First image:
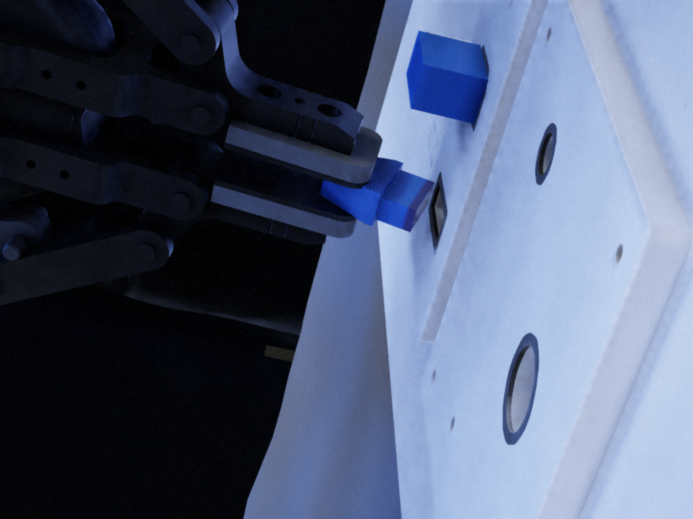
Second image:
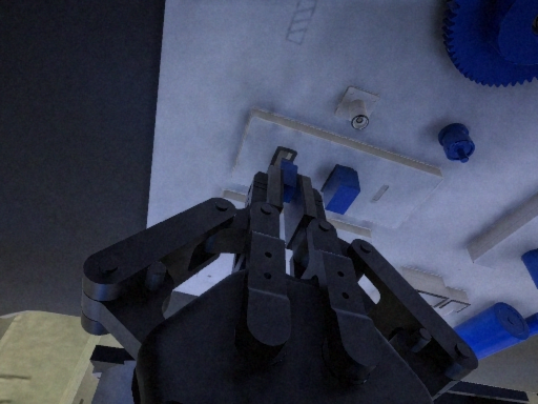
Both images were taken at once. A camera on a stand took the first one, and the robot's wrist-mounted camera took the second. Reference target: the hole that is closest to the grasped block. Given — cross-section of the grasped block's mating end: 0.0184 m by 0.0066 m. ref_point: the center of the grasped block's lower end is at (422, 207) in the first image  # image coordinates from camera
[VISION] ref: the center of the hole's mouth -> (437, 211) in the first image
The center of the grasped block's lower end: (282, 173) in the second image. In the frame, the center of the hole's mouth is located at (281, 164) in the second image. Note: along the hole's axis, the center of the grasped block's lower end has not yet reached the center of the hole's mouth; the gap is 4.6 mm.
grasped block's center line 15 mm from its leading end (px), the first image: (368, 187)
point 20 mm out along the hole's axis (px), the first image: (362, 196)
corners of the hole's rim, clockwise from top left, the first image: (438, 181), (444, 217), (436, 242), (431, 205)
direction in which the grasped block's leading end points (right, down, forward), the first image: [0.93, 0.35, -0.15]
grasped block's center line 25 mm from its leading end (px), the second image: (284, 192)
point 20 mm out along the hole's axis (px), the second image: (279, 187)
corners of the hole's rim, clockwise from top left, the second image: (280, 149), (293, 153), (281, 177), (269, 174)
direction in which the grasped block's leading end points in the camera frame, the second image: [-0.02, -0.46, 0.89]
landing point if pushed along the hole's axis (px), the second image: (282, 168)
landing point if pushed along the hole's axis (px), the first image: (440, 210)
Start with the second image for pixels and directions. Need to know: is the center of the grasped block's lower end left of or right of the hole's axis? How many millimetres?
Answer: right, 1.0 mm
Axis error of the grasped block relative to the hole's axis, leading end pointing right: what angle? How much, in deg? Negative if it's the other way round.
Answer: -5
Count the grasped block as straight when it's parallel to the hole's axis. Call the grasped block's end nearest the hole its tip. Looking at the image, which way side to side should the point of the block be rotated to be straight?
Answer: Right
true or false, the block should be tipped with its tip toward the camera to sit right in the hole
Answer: true
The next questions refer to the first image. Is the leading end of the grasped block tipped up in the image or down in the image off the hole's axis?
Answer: down
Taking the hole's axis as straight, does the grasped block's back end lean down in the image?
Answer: no
